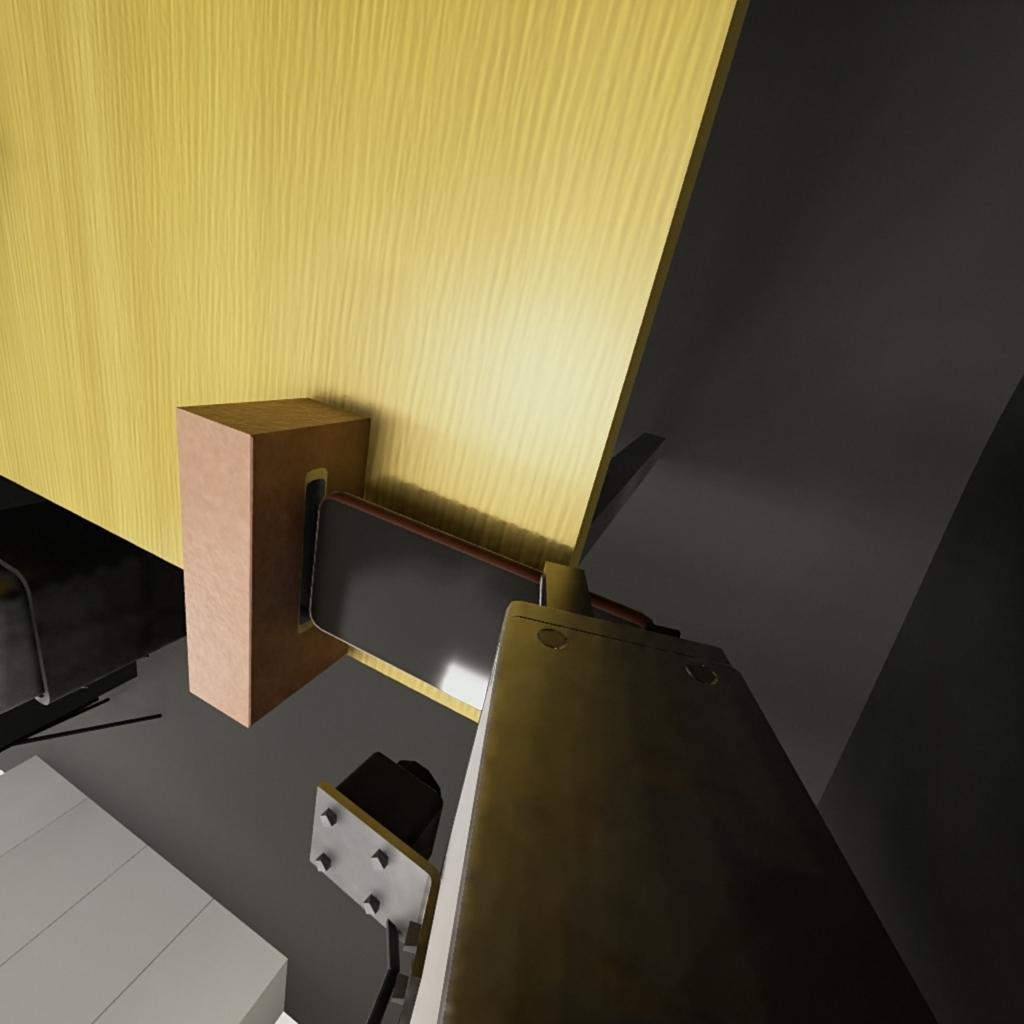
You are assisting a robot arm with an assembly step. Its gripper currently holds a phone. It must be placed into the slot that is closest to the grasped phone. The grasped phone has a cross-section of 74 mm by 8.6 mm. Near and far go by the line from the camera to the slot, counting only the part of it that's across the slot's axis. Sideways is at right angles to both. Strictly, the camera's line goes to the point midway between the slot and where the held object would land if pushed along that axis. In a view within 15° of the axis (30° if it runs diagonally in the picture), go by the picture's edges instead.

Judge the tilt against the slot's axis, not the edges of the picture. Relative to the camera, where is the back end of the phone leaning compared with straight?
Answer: Away from the camera
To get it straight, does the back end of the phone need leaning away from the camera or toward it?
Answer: Toward the camera
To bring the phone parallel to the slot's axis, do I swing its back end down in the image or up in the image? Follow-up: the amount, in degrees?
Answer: 0°
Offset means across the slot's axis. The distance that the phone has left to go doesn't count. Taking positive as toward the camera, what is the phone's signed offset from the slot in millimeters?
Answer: -2.6 mm
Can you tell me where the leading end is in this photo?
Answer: [318, 557]
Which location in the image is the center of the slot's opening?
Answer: [311, 554]
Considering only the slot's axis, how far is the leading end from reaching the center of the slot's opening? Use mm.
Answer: 2.0 mm
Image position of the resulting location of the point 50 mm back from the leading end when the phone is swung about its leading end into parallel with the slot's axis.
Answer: [404, 596]
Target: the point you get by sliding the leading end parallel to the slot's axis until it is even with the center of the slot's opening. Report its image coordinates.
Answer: [315, 556]
